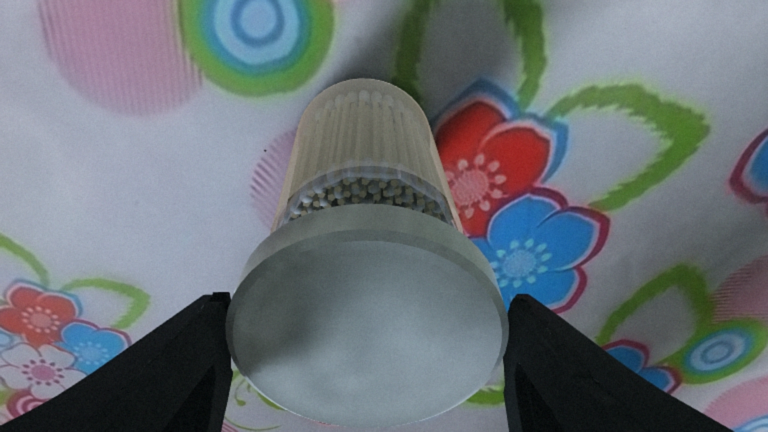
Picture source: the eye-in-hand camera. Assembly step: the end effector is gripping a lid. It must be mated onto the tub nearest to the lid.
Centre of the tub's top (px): x=367, y=253
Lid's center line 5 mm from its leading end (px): x=369, y=332
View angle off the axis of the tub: 36.9°
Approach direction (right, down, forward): [-0.05, -0.53, 0.84]
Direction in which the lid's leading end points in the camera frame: [-0.02, -0.55, 0.84]
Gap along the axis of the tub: 30.8 mm
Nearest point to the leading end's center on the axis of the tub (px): x=370, y=338
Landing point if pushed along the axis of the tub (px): x=366, y=232
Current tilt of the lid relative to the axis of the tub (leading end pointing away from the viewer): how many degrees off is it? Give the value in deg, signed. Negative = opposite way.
-0.9
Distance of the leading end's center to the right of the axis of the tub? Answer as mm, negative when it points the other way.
-0.1
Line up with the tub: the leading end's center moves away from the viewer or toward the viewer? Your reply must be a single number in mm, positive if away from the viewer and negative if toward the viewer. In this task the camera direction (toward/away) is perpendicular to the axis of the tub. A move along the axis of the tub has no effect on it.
7.1
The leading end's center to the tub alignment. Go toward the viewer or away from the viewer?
Away
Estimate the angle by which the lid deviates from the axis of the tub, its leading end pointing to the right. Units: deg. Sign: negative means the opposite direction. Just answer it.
1.6
